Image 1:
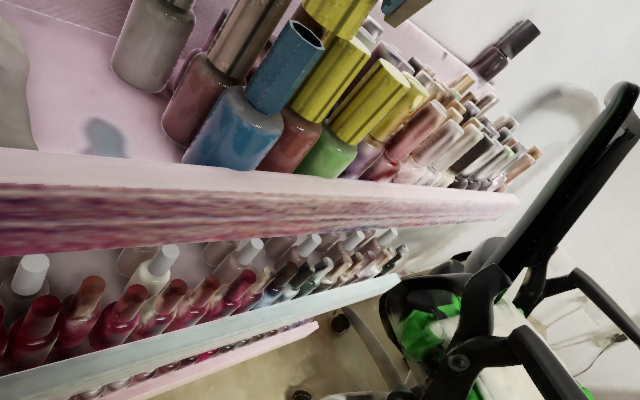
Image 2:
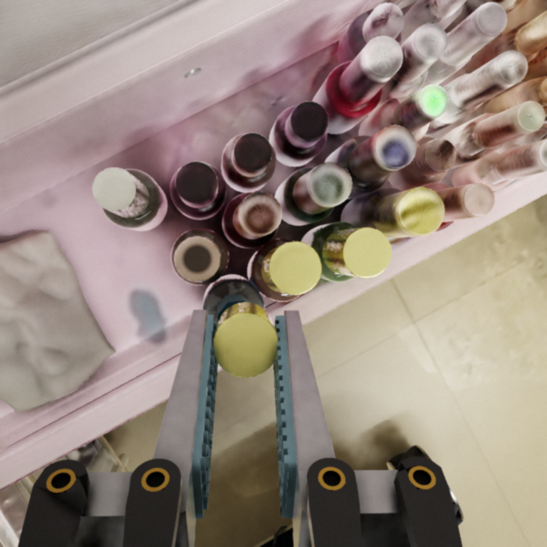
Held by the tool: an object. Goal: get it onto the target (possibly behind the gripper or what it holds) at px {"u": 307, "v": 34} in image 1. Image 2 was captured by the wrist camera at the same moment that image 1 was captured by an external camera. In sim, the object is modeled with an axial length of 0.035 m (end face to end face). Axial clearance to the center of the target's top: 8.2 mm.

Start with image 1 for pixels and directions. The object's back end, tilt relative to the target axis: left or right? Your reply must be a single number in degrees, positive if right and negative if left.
-3

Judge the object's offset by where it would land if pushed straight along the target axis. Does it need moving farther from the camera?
Yes.

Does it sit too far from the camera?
No.

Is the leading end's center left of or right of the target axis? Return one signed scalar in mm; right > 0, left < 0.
2.9

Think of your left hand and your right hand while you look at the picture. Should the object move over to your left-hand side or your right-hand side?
It should move over to the left-hand side.
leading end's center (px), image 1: (327, 21)
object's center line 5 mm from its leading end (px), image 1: (335, 8)
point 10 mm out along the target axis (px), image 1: (324, 10)
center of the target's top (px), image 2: (237, 321)
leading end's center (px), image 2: (245, 330)
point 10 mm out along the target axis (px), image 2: (239, 324)
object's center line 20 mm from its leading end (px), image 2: (245, 338)
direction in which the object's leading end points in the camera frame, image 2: [-0.06, -0.03, 1.00]
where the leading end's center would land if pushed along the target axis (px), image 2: (244, 326)
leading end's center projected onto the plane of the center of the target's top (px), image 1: (313, 41)
